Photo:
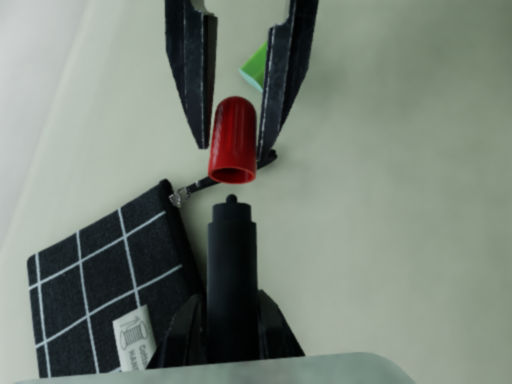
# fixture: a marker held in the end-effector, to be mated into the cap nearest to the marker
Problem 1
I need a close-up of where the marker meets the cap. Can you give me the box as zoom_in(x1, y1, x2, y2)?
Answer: zoom_in(100, 60, 360, 320)
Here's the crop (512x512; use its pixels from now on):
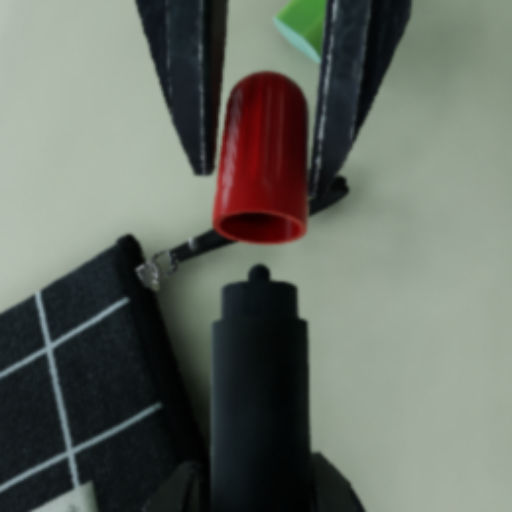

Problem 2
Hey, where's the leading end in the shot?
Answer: (259, 264)

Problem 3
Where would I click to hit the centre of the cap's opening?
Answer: (259, 228)

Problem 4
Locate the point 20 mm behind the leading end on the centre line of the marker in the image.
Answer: (260, 364)

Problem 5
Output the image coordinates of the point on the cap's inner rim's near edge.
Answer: (260, 212)

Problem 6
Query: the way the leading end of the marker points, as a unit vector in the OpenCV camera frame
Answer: [-0.03, -0.96, 0.27]

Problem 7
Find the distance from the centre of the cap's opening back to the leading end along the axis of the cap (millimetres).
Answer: 7.7

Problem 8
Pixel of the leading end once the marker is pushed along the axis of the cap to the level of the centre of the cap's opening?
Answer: (261, 228)

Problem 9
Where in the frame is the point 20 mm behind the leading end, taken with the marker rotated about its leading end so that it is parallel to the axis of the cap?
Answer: (252, 363)

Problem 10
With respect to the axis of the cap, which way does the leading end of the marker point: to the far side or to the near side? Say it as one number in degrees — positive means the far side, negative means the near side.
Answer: -3

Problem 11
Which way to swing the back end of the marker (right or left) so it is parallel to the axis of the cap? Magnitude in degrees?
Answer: 4° left

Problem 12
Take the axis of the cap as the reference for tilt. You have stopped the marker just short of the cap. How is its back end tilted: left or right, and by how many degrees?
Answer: Right, 4°
